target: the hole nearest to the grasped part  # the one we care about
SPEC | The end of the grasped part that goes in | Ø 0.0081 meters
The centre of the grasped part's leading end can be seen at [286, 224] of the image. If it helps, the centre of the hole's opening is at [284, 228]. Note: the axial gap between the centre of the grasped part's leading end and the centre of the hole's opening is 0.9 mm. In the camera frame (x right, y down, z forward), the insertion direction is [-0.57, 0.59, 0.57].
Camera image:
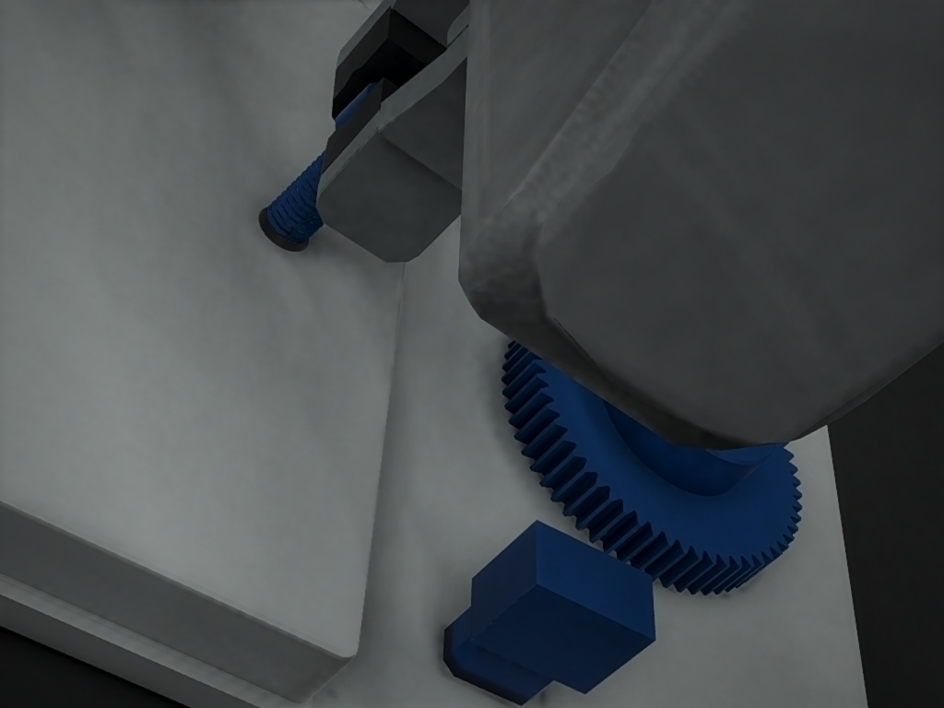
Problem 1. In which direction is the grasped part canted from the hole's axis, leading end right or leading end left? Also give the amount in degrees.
5.7 deg left
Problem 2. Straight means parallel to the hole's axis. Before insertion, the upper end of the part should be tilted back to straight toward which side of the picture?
Left
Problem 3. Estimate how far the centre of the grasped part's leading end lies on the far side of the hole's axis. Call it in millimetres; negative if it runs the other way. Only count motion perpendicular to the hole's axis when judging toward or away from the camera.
0.1
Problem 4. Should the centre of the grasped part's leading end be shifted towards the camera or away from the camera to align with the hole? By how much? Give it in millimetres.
0.1 mm towards
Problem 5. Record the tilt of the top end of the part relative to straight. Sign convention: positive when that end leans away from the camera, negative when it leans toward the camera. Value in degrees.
3.1°
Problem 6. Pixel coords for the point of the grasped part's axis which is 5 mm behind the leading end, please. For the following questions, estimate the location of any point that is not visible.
[305, 205]
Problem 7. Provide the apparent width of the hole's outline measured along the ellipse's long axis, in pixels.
57
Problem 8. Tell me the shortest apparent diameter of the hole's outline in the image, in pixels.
33
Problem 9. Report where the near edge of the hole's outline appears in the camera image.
[273, 241]
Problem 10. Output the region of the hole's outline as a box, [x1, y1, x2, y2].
[259, 206, 308, 250]
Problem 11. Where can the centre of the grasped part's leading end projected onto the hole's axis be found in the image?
[287, 225]
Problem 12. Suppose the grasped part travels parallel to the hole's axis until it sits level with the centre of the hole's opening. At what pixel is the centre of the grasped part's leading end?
[283, 228]
